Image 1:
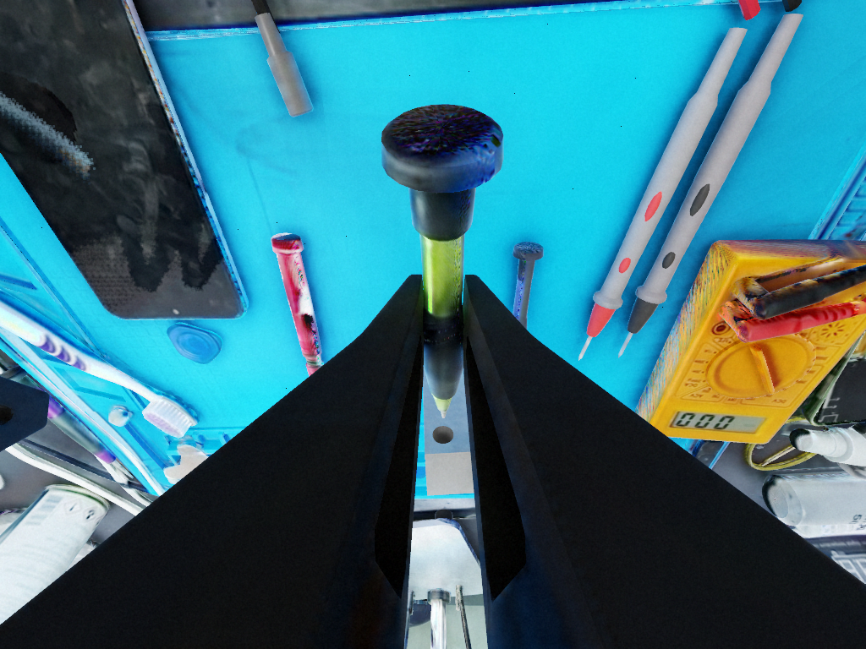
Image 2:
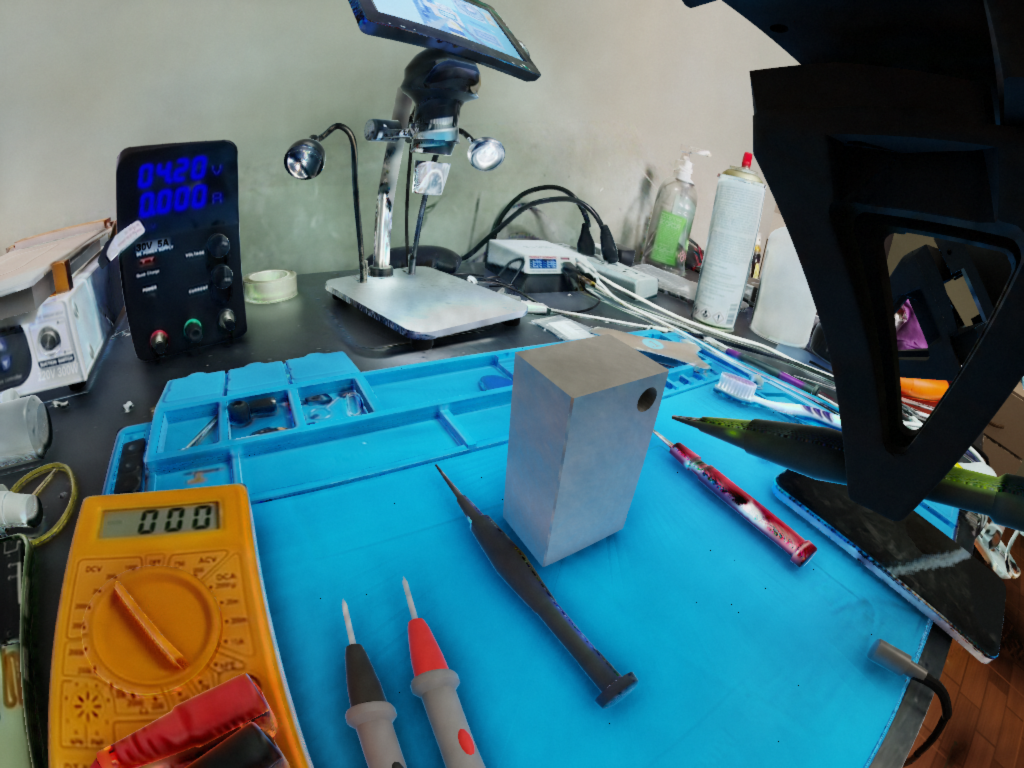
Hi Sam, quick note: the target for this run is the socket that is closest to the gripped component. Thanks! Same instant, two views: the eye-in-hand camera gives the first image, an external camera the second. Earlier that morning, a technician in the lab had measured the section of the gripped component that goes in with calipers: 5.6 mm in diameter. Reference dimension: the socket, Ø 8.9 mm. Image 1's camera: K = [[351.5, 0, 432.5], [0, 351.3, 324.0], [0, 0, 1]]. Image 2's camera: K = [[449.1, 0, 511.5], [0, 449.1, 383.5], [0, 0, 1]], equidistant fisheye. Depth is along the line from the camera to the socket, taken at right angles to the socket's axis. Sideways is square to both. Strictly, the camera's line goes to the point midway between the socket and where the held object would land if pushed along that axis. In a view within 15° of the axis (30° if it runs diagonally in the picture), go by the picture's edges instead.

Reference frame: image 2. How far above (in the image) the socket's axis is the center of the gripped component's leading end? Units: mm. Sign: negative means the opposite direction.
0.2
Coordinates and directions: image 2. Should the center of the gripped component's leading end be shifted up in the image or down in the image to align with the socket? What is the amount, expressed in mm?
Down, 0.2 mm
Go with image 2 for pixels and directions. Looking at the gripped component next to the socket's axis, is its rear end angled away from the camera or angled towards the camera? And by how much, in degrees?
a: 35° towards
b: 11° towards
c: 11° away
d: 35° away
b
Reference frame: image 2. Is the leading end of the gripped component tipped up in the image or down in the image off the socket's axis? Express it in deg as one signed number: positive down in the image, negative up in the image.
17
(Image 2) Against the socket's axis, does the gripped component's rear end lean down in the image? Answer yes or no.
No
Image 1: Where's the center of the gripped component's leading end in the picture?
(443, 416)
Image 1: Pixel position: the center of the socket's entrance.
(443, 434)
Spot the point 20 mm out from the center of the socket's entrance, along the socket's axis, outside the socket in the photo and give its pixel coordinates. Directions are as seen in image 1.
(442, 401)
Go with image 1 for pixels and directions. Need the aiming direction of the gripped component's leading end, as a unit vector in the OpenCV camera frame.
[0.03, 0.58, 0.81]
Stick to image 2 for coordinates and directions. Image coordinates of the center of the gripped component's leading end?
(672, 417)
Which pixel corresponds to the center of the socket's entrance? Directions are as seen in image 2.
(647, 399)
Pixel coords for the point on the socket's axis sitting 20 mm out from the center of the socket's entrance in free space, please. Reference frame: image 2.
(693, 432)
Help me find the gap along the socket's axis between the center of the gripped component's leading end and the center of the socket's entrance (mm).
11.5 mm
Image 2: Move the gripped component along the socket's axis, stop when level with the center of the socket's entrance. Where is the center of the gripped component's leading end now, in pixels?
(646, 398)
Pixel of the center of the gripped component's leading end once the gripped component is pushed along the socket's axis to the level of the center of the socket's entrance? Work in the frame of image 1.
(443, 435)
